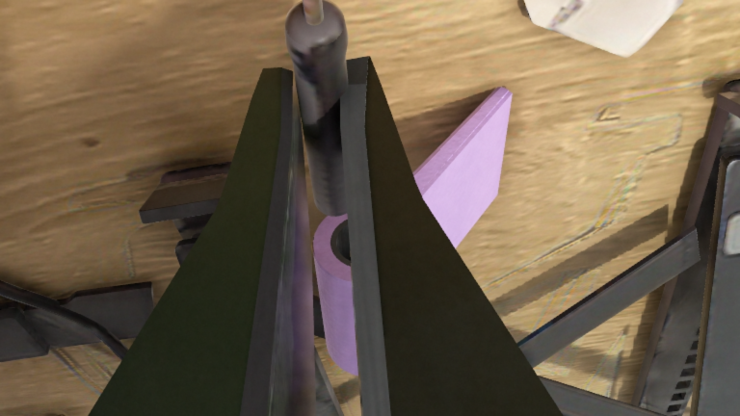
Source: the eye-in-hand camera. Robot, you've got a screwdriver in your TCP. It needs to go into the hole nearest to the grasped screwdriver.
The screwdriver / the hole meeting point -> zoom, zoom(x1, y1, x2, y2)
zoom(210, 70, 490, 350)
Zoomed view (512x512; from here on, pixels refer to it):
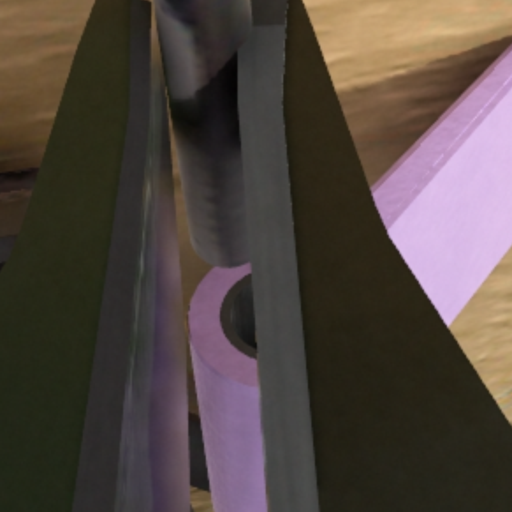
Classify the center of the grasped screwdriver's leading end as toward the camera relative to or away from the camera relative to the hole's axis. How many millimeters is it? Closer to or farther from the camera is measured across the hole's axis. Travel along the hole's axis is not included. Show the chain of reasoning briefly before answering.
Leading end at (229, 235), hole at (281, 313)
Gap along the axis ≈ 18.2 mm
Pushed straight in, it lands at (239, 339)
Its miss has a component of 23.2 px toward the camera
Scale that way ≈ 6.79 px/mm
Offset = 23.2 / 6.79 = 3.4 mm
Answer: Toward, 3.4 mm
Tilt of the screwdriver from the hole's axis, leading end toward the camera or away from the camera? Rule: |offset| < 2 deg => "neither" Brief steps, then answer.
Leading end at (229, 235)
30 mm back along its center line: (214, 101)
If it were straight, that would be at (207, 13)
The difference has a component of 73.6 px toward the camera
At about 7.57 px/mm, that's 73.6 / 7.57 = 9.7 mm
Its back end leans asin(9.7 / 30) = 19° that way, so its leading end points away from the camera
Answer: Away
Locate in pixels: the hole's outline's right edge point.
(332, 309)
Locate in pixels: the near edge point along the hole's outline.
(285, 354)
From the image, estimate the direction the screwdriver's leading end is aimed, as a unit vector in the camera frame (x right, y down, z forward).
[0.00, 0.37, 0.93]
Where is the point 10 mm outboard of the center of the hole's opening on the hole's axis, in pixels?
(278, 257)
